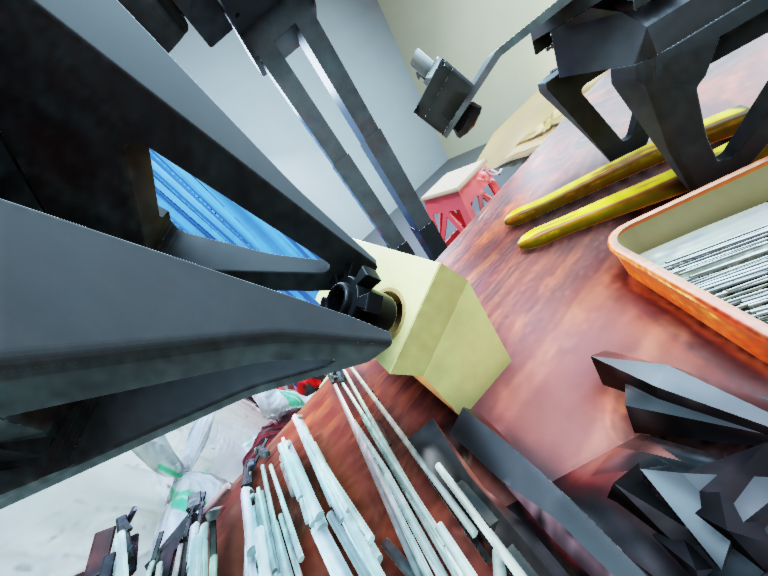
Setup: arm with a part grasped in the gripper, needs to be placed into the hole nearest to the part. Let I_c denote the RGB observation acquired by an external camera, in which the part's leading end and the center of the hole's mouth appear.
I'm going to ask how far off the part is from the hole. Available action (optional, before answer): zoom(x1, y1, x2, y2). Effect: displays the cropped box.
zoom(300, 250, 450, 400)
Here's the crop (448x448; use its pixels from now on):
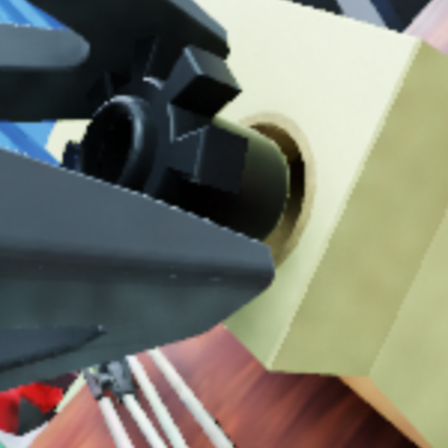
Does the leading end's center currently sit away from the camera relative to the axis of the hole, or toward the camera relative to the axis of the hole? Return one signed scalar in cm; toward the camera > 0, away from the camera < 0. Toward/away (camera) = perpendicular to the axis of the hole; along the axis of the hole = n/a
0.31
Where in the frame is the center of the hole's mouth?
(249, 194)
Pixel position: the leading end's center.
(250, 194)
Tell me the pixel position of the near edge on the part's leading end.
(291, 206)
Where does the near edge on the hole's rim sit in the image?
(302, 209)
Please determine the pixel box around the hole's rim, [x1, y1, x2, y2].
[201, 123, 305, 269]
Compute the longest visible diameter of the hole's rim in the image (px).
150
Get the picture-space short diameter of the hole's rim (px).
100
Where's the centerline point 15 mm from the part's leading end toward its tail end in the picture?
(145, 163)
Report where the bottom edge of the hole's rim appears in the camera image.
(228, 267)
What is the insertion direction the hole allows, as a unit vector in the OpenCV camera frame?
[0.71, 0.29, 0.64]
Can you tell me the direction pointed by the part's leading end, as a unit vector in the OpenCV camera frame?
[0.72, 0.28, 0.63]
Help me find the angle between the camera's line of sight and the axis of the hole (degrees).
48
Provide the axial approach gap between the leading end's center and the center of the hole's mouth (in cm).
0.26
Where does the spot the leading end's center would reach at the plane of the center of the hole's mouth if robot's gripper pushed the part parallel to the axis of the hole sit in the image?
(266, 198)
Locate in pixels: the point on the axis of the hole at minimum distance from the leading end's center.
(234, 189)
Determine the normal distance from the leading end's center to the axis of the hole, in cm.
0.31
